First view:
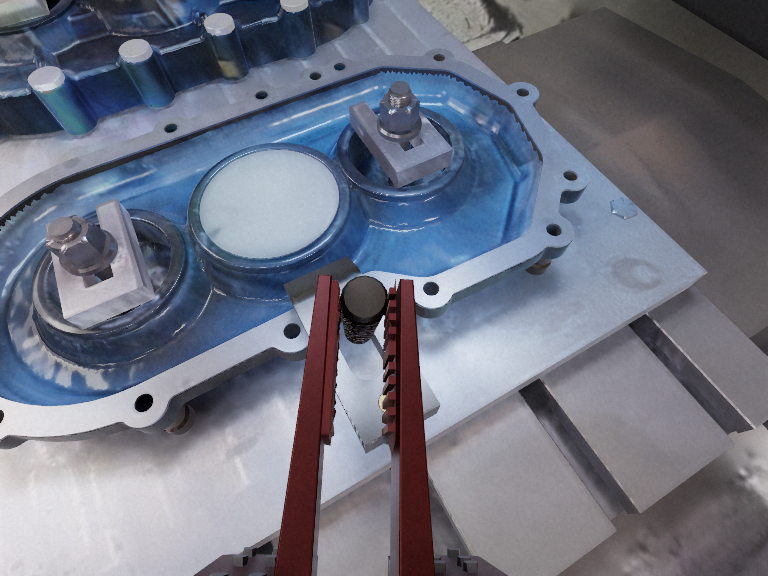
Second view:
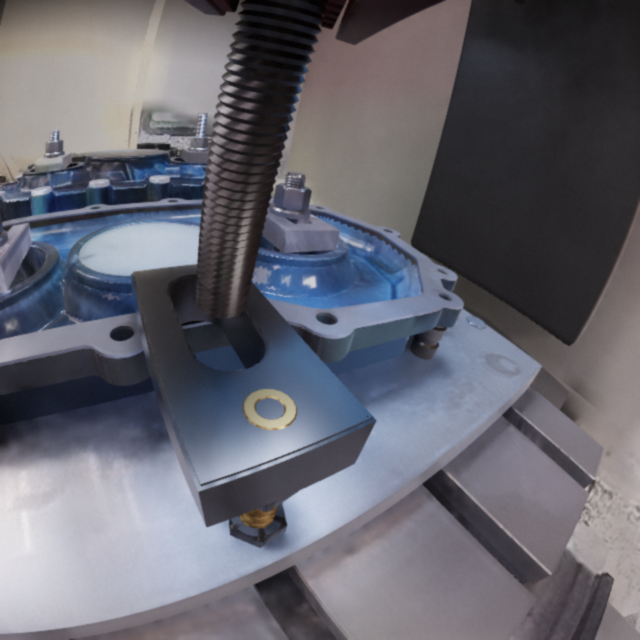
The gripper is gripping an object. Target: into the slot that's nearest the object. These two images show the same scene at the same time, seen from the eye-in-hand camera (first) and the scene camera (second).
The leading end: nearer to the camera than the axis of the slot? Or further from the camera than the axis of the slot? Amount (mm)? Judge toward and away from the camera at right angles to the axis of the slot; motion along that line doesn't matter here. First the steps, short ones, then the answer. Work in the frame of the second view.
The second view: leading end at [221, 298], slot at [211, 313]
The first view: leading end at [358, 329], slot at [354, 335]
Let g be the gap along the axis, d the offset away from the second view's camera, and s the offset to the right in the second view
s ≈ 2.8 mm
In the second view it looks 4.5 mm out along the axis: 0.84 g + 0.54 d - 0.01 s = 4.5
In the first view it looks 2.8 mm out along the axis: 0.39 g + 0.92 d - 0.04 s = 2.8
Solving: g = 4.6 mm, d = 1.2 mm
Final answer: further, 1.2 mm

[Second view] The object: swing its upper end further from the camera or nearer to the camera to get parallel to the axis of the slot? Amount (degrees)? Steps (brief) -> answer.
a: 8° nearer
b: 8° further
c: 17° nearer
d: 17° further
If it were straight, the object would be seen about 60° from end-on
It's seen about 43° from end-on
Its upper end leans 60 - 43 = 17° nearer to the camera, so its leading end points further from the camera
Final answer: d

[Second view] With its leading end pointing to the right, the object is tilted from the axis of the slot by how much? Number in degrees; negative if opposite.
-2

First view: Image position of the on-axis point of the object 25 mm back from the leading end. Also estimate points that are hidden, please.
[360, 322]

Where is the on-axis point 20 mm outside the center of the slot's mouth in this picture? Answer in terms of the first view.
[351, 319]

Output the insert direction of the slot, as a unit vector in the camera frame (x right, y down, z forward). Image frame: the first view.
[0.01, 0.48, 0.88]

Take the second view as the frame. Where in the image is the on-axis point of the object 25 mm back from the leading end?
[231, 224]

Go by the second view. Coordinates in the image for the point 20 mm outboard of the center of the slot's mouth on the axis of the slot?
[214, 247]

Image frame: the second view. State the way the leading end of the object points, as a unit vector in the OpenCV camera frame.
[-0.30, 0.63, 0.72]

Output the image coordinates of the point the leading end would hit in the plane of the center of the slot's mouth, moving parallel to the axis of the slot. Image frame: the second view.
[221, 311]

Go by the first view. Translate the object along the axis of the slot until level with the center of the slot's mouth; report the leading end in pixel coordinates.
[359, 332]

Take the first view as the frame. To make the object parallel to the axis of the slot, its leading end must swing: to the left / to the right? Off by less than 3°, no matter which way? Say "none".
none

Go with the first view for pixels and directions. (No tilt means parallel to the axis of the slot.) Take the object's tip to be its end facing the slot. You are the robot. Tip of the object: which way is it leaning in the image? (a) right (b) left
b
